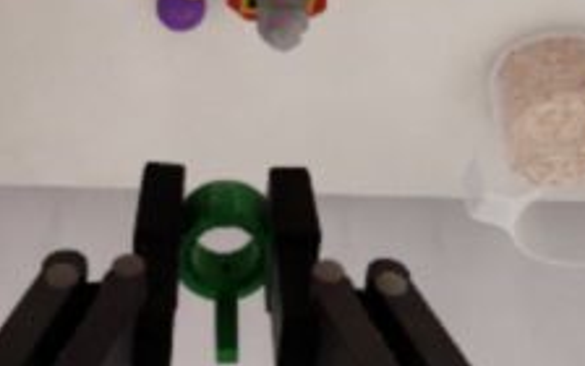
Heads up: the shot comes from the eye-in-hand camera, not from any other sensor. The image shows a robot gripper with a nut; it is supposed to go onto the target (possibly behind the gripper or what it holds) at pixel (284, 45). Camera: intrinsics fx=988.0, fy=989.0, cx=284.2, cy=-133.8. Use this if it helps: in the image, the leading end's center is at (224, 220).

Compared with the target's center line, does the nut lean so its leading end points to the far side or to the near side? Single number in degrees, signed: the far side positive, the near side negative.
24
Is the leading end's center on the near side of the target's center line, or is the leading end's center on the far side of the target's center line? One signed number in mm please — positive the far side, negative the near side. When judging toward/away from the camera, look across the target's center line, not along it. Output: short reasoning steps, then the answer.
Leading end at (224, 220), target at (284, 45)
Gap along the axis ≈ 31.5 mm
Pushed straight on, it lands at (227, 85)
Its miss has a component of 39.5 px to the far side
Scale that way ≈ 3.14 px/mm
Offset = 39.5 / 3.14 = 12.6 mm
=> 12.6
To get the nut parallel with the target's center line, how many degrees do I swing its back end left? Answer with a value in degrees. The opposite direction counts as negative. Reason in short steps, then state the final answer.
Leading end at (224, 220)
10 mm back along its center line: (225, 255)
If it were straight, that would be at (223, 271)
The difference has a component of 2.5 px right
At about 5.65 px/mm, that's 2.5 / 5.65 = 0.4 mm
Its back end leans asin(0.4 / 10) = 2° that way, so its leading end points left
=> 2
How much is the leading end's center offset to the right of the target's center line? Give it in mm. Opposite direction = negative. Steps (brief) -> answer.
Leading end at (224, 220), target at (284, 45)
Gap along the axis ≈ 31.5 mm
Pushed straight on, it lands at (227, 85)
Its miss has a component of 56.6 px left
Scale that way ≈ 4.83 px/mm
Offset = 56.6 / 4.83 = 11.7 mm
=> -11.7
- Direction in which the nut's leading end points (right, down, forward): [-0.07, -0.26, 0.96]
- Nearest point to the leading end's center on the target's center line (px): (288, 181)
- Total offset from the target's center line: 17.2 mm
